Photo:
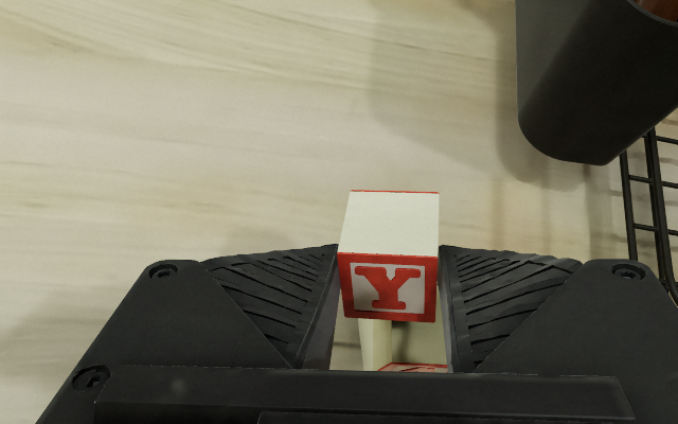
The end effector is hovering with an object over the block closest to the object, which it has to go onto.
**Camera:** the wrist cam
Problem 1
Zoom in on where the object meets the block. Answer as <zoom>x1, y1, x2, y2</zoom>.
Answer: <zoom>210, 134, 500, 424</zoom>
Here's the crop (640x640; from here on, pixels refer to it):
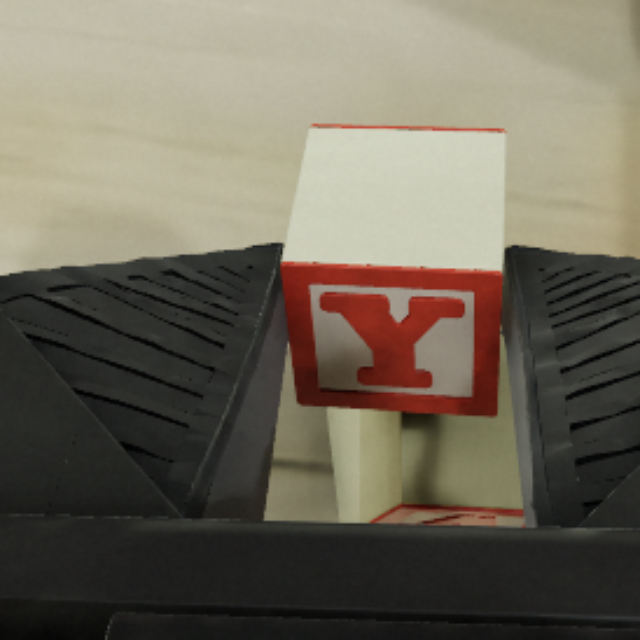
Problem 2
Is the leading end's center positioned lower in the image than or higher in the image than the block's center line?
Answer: higher
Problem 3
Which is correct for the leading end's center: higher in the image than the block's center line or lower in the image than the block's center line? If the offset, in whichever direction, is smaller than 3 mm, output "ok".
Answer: higher
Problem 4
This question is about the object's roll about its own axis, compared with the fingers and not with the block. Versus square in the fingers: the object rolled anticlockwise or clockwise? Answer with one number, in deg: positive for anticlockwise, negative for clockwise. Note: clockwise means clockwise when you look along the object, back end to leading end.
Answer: -4
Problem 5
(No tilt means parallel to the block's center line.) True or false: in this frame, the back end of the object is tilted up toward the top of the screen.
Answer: True
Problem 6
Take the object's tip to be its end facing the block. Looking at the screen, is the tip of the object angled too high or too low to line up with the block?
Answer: Too low
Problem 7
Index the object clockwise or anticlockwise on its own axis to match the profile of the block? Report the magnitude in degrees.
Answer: anticlockwise, 8°
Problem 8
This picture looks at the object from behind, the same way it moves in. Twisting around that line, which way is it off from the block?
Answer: Clockwise.
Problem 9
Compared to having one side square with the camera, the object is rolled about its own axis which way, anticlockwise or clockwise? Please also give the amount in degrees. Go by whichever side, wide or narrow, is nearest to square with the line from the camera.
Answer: clockwise, 6°
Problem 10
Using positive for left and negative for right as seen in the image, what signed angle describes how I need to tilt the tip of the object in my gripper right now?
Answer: 13°
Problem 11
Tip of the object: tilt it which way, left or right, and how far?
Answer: 13° to the left
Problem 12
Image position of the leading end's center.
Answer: [403, 334]
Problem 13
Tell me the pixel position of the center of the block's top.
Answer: [487, 417]
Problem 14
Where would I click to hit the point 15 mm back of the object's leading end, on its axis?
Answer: [401, 265]
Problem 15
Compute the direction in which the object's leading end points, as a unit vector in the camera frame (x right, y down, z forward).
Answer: [0.08, 0.76, 0.65]
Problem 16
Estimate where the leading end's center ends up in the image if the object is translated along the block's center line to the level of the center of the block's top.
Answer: [383, 356]
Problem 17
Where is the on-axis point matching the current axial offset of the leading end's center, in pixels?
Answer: [514, 400]
